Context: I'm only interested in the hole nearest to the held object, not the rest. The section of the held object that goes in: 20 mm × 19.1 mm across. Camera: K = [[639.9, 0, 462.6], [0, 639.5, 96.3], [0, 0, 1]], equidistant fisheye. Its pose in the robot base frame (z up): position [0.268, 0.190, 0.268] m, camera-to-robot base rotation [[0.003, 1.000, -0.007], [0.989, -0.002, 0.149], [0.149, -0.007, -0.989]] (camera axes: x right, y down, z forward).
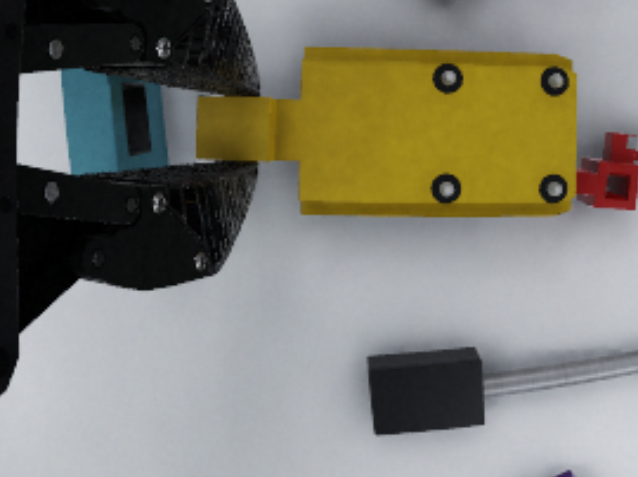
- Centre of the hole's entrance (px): [137, 118]
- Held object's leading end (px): [204, 127]
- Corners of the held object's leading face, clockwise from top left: [197, 95], [212, 98], [211, 157], [195, 159]
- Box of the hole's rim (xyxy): [122, 84, 150, 153]
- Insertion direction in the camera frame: [-0.98, 0.10, -0.15]
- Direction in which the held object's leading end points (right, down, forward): [-0.99, -0.02, -0.12]
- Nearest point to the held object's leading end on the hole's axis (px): [202, 111]
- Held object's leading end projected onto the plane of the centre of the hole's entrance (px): [138, 134]
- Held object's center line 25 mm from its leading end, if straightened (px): [277, 120]
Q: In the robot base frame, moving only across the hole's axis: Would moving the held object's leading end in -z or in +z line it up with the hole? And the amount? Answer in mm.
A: Unclear from this view: probably between 3 mm -z and 8 mm +z. A closer look or another angle would help.
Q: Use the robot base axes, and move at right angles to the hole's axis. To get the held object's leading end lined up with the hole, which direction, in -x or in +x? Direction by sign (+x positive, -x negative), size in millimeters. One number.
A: -5
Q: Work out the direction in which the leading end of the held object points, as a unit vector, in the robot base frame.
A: [-0.02, -1.00, -0.03]
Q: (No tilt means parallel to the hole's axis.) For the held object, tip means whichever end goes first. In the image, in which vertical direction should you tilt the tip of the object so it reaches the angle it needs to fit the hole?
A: Down
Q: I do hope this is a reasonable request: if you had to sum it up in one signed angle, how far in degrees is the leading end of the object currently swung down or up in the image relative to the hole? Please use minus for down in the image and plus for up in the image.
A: +7.3°
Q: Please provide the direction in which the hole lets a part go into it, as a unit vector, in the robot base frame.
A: [0.10, -0.99, 0.00]
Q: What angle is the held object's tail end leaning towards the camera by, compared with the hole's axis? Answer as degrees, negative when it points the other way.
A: 1.6
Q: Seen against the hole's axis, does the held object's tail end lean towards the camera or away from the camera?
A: Towards
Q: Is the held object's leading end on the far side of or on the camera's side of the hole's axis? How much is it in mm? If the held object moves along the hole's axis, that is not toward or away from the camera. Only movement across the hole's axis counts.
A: Hard to tell from this view: somewhere between 5 mm to the camera's side and 5 mm to the far side. A closer look or another angle would help.
